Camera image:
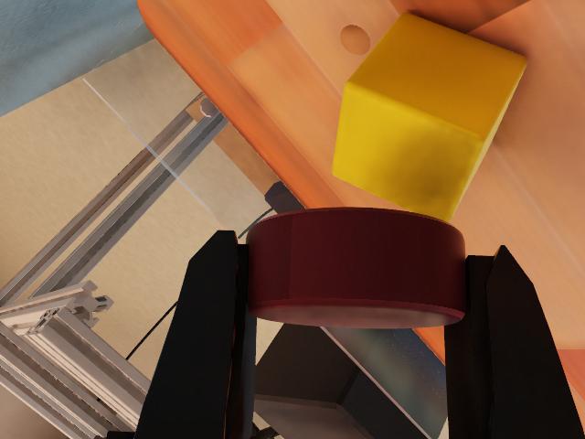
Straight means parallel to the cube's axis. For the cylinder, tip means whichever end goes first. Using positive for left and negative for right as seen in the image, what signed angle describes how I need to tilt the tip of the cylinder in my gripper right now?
-31°
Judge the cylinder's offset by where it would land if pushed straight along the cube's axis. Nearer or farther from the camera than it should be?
farther
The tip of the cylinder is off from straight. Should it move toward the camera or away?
away
